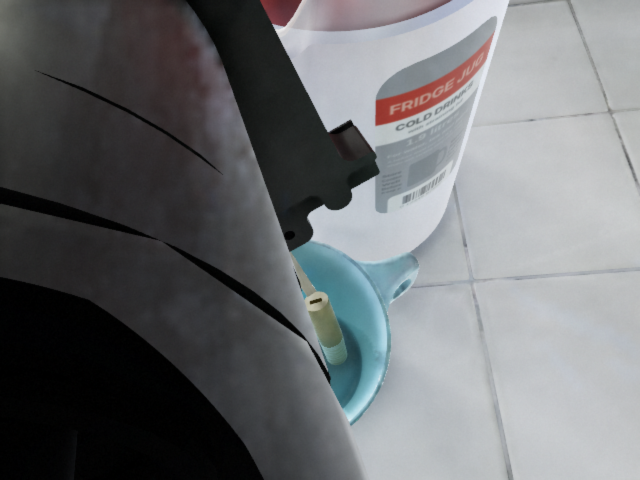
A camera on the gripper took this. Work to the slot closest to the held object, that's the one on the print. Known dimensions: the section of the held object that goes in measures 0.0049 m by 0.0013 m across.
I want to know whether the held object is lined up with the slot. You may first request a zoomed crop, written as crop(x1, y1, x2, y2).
crop(250, 230, 350, 330)
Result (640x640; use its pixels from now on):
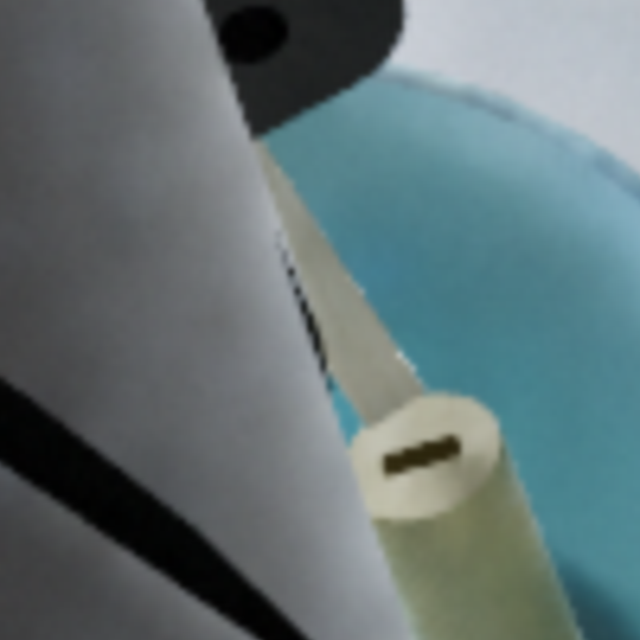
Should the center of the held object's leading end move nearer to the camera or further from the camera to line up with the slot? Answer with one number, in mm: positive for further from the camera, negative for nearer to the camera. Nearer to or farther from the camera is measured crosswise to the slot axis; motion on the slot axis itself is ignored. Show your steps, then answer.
Leading end at (394, 407), slot at (420, 455)
Gap along the axis ≈ 3.5 mm
Pushed straight in, it lands at (408, 439)
Its miss has a component of 19.6 px further from the camera
Scale that way ≈ 10.04 px/mm
Offset = 19.6 / 10.04 = 2.0 mm
So: -2.0
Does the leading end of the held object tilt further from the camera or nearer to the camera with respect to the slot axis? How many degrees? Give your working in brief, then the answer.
If it were straight, the held object would be seen about 46° from end-on
It's seen about 58° from end-on
Its back end leans 58 - 46 = 12° further from the camera, so its leading end points nearer to the camera
So: Nearer, 12°
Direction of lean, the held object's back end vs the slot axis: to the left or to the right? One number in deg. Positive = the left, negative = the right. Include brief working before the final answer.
Leading end at (394, 407)
10 mm back along its center line: (326, 304)
If it were straight, that would be at (353, 309)
The difference has a component of 23.0 px to the left
At about 14.6 px/mm, that's 23.0 / 14.6 = 1.6 mm
Its back end leans asin(1.6 / 10) = 9° that way, so its leading end points to the right
So: 9
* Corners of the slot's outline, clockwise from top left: (379, 456), (457, 432), (462, 455), (383, 478)
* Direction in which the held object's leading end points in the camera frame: [0.46, 0.76, 0.46]
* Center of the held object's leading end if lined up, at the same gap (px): (407, 422)
